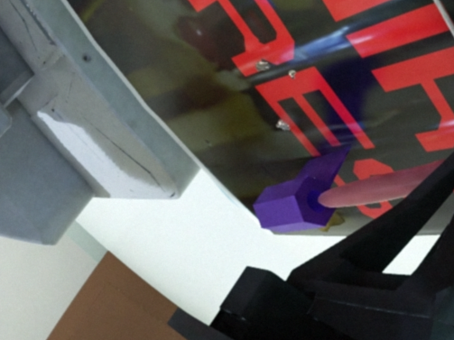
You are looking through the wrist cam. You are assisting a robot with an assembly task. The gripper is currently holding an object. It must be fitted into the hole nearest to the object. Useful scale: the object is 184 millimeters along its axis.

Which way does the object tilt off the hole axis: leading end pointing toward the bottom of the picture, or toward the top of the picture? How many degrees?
1° up
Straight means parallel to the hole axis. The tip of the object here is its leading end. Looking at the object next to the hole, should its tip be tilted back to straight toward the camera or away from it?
Its tip should be tilted back toward the camera.
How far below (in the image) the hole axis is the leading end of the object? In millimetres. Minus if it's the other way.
0
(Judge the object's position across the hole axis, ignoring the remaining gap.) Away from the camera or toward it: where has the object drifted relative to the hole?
Toward it
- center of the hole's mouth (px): (316, 201)
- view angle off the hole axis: 38°
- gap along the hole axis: 9 mm
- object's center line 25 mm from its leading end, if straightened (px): (353, 193)
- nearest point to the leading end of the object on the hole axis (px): (326, 199)
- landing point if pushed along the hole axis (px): (310, 203)
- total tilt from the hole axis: 2°
